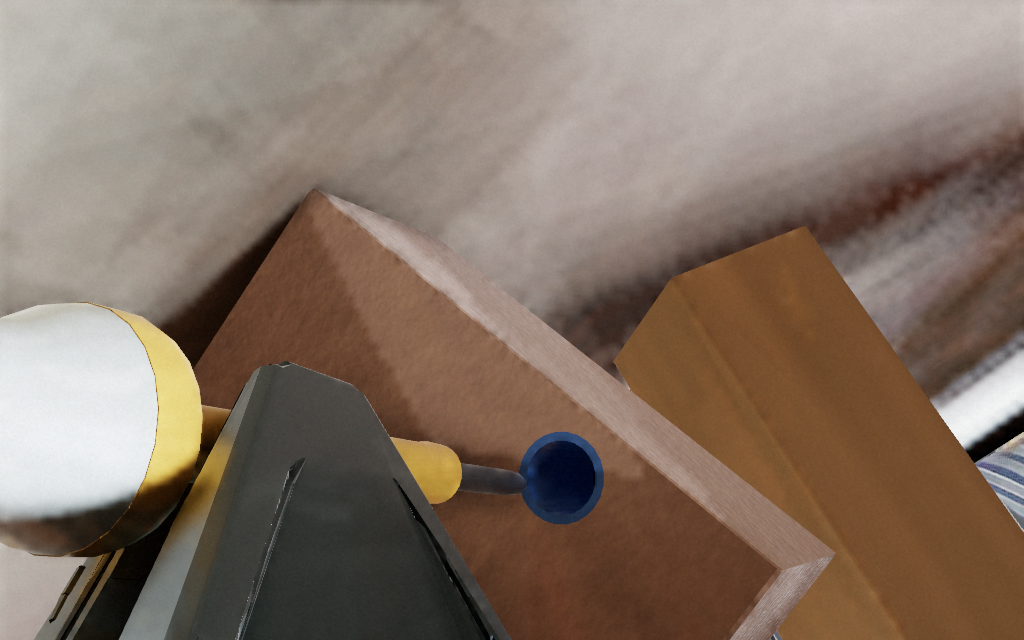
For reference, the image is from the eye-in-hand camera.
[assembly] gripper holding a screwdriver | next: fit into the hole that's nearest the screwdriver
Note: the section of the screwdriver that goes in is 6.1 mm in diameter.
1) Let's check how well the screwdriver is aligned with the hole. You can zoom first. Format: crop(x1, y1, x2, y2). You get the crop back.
crop(330, 340, 580, 590)
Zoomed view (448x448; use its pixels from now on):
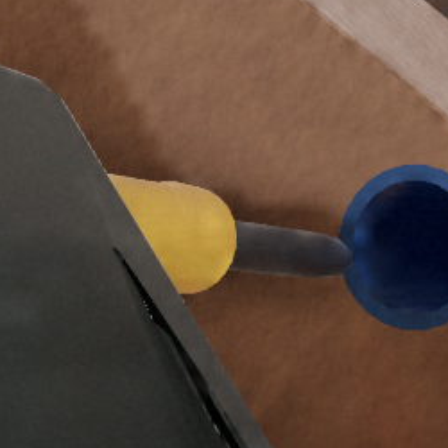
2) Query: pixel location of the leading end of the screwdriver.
[350, 259]
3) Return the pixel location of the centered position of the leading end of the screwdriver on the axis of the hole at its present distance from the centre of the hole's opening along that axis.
[386, 246]
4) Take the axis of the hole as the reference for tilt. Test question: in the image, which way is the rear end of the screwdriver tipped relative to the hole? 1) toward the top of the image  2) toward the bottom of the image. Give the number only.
1
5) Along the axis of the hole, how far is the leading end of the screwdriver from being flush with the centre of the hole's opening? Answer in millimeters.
4.7 mm
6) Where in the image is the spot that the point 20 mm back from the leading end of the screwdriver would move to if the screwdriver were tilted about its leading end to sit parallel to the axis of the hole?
[206, 259]
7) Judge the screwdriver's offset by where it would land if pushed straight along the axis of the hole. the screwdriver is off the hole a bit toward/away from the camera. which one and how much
away, 2.5 mm
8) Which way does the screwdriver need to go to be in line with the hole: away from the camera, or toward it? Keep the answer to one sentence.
It needs to go toward the camera.
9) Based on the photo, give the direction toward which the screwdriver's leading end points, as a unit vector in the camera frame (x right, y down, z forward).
[0.44, 0.18, 0.88]
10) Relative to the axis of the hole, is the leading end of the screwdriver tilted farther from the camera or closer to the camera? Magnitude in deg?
Closer, 2°
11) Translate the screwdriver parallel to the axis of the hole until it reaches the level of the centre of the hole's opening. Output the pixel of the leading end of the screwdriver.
[378, 260]
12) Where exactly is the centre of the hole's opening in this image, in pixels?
[413, 246]
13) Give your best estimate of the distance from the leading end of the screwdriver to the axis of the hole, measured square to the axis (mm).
2.7 mm
